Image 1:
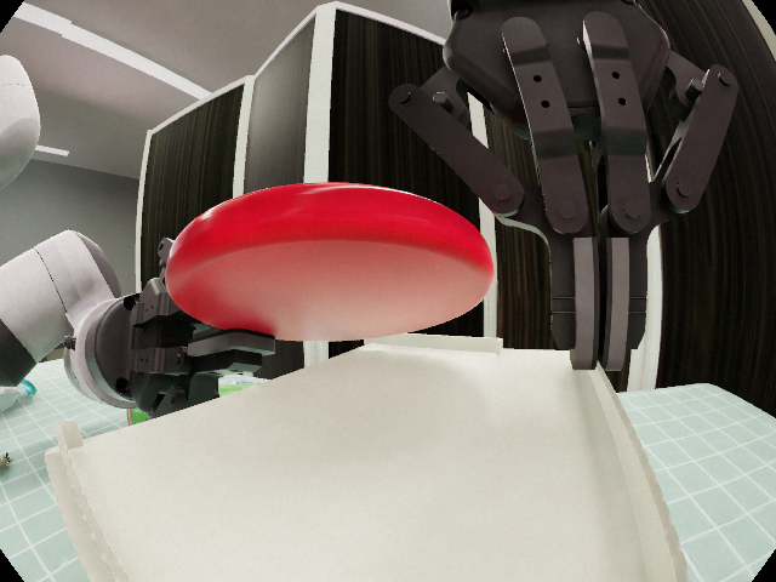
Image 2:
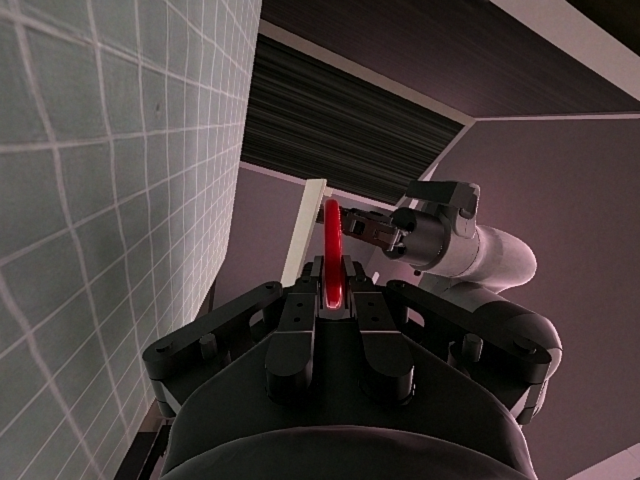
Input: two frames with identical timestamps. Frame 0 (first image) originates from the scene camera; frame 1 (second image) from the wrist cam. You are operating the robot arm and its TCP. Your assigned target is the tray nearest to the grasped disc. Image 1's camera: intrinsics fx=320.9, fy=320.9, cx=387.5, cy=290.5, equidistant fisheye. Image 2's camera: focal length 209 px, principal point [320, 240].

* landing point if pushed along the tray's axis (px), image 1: [334, 380]
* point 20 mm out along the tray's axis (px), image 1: [409, 327]
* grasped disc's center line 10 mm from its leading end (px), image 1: [329, 282]
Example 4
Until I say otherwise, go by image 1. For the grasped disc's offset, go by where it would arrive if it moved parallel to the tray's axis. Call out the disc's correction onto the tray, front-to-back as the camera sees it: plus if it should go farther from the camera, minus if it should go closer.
-24 mm
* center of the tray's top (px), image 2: [298, 247]
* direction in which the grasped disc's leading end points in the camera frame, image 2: [-1.00, 0.02, 0.05]
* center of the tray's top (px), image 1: [411, 408]
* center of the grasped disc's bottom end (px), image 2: [325, 253]
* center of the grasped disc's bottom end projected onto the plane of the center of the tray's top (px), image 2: [303, 248]
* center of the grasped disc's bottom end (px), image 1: [330, 312]
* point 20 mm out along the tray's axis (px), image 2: [316, 251]
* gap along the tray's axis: 21 mm
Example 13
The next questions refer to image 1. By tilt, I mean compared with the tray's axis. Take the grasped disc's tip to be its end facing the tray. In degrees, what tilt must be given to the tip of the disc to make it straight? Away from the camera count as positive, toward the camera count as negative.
+22°
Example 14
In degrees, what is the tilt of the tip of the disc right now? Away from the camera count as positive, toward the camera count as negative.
-22°
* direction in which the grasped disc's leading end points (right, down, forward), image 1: [0.08, 0.94, -0.33]
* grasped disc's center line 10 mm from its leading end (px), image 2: [336, 253]
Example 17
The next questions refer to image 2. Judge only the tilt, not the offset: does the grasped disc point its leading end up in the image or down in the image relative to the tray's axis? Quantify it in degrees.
down, 13°
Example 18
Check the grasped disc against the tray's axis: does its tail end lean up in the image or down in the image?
up
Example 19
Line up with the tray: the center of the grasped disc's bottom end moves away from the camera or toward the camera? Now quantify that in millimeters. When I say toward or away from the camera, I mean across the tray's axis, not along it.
away, 32 mm
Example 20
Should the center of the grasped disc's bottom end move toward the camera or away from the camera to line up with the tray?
away
